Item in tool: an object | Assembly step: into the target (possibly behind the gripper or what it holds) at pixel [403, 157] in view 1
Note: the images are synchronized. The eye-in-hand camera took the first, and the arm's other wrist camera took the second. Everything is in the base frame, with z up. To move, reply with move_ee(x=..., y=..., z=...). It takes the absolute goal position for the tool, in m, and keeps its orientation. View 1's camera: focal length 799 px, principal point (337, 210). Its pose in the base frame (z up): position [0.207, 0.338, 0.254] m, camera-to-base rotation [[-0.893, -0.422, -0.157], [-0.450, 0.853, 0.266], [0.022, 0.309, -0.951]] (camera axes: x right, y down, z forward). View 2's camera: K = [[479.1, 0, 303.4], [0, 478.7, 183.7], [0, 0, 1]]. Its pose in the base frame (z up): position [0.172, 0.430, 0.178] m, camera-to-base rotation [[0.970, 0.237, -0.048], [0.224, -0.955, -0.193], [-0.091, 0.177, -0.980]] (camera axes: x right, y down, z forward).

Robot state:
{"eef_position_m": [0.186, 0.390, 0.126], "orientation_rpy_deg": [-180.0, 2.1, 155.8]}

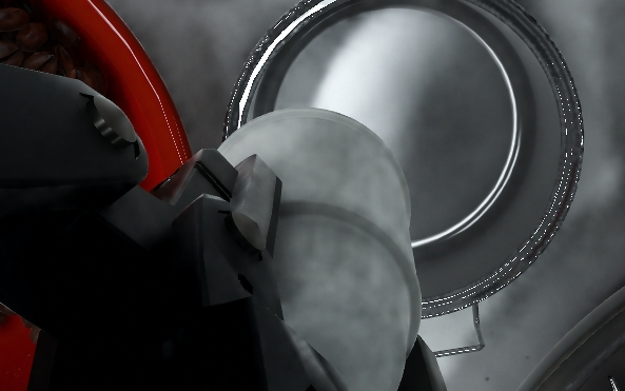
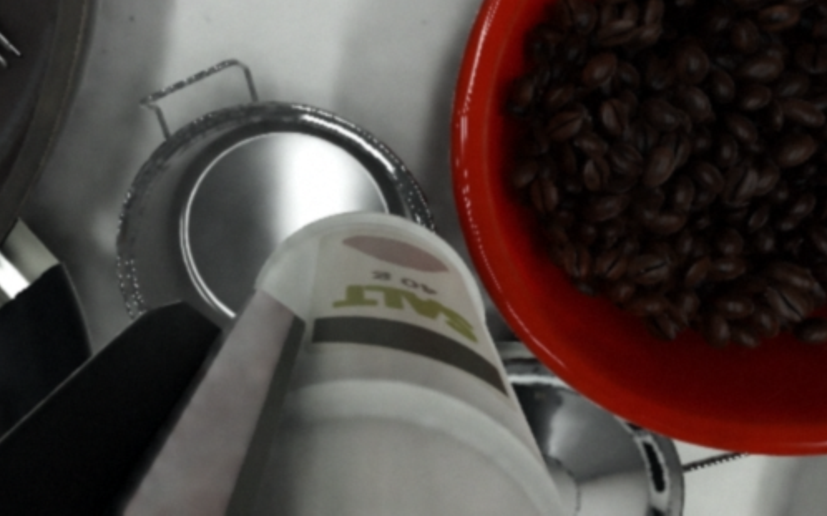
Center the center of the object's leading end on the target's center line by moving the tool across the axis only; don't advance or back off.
move_ee(x=0.162, y=0.378, z=0.126)
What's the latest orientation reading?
[-180.0, 2.1, 155.8]
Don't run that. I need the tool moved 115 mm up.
move_ee(x=0.186, y=0.390, z=0.241)
